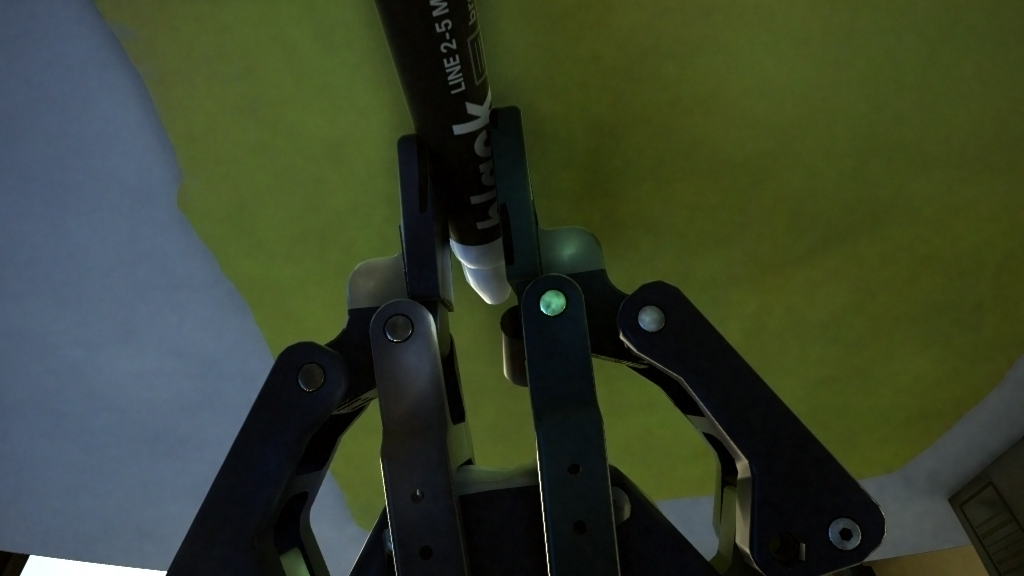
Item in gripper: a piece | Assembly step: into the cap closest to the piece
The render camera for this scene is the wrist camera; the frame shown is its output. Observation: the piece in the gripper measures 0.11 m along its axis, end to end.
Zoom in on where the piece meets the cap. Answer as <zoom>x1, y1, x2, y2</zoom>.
<zoom>340, 130, 630, 420</zoom>
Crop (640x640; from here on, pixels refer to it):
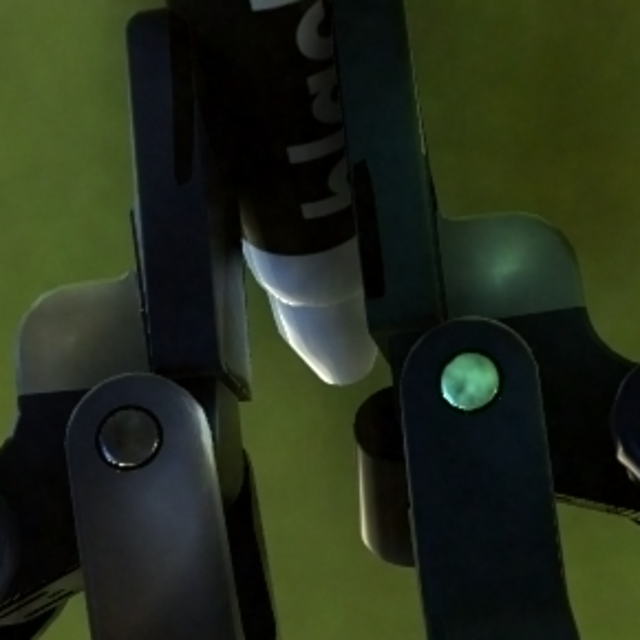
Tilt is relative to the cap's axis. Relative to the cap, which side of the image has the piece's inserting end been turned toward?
Right
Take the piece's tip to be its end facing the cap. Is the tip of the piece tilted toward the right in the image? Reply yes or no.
yes
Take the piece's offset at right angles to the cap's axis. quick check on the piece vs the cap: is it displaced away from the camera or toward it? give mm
toward the camera, 3.2 mm
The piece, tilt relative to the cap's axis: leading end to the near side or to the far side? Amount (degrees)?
2.5° to the far side
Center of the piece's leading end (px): (344, 361)
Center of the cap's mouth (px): (404, 422)
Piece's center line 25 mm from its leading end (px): (311, 225)
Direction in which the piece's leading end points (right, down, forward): [0.13, 0.65, 0.75]
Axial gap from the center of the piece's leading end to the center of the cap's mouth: 17.8 mm
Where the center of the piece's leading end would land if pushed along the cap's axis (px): (359, 446)
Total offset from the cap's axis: 7.6 mm
